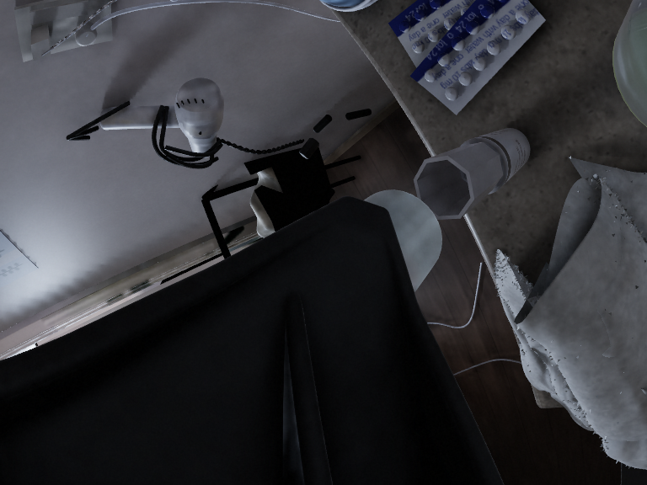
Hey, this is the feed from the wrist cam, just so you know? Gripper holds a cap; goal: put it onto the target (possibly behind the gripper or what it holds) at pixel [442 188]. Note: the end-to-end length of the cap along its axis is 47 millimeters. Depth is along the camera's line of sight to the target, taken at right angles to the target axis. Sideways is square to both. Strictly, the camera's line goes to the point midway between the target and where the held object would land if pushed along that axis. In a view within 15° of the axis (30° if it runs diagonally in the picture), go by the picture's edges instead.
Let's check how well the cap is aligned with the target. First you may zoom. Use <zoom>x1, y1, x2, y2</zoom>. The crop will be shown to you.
<zoom>290, 100, 510, 320</zoom>
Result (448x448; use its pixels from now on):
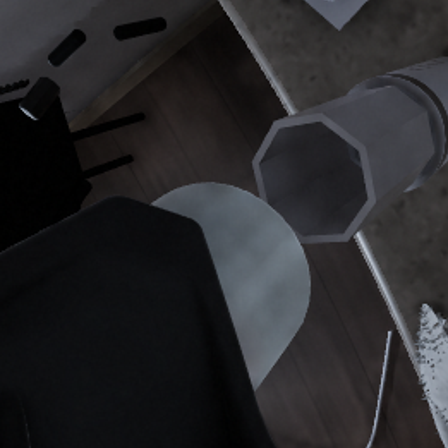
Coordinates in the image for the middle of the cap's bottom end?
(226, 268)
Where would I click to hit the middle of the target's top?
(311, 180)
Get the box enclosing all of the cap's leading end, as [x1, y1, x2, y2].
[147, 179, 312, 347]
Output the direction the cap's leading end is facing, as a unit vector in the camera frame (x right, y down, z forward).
[0.61, -0.44, 0.66]
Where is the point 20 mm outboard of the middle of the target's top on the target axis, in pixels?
(258, 211)
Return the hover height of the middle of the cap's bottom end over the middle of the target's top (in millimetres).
22.6
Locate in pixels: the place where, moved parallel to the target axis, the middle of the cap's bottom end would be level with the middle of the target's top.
(289, 225)
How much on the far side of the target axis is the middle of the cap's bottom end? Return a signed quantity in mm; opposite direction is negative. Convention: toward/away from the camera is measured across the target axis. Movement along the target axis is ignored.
+9.2
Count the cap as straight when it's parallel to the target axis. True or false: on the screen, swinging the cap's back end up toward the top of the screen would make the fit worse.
False
